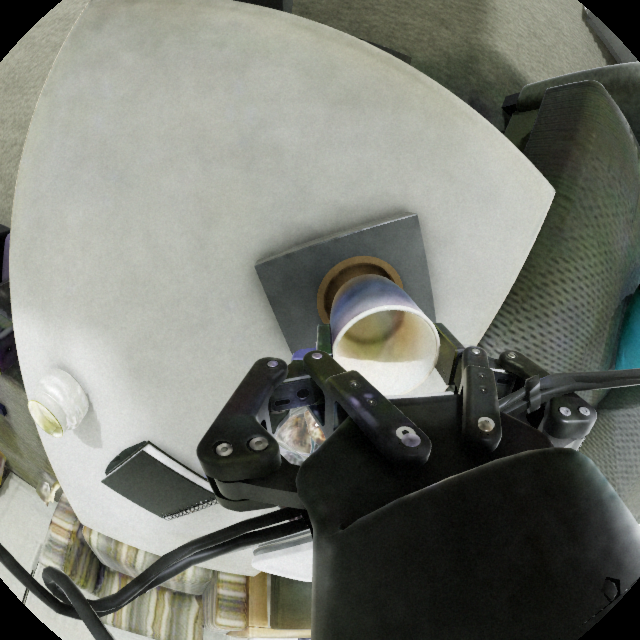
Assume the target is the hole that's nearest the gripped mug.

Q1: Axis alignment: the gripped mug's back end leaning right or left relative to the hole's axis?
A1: Left
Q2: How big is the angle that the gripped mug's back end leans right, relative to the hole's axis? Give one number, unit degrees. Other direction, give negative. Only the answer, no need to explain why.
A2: -4.9
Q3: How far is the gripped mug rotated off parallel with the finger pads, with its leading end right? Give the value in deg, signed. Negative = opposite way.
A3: -0.5
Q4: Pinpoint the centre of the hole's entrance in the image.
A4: x=361, y=300
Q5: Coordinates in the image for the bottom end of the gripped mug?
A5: x=368, y=308
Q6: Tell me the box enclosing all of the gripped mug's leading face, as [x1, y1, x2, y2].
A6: [332, 273, 402, 339]
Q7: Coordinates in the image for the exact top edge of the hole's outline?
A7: x=363, y=262
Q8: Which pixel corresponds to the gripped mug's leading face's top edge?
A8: x=370, y=273
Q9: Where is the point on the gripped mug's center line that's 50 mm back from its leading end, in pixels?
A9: x=381, y=343
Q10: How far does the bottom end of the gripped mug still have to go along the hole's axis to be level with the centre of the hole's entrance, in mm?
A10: 19.2 mm
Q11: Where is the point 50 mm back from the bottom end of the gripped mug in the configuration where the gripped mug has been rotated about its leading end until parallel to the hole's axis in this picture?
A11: x=388, y=341
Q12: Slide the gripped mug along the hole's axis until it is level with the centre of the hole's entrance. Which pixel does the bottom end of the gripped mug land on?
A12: x=362, y=299
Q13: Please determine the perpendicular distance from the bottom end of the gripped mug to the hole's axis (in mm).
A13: 0.9 mm
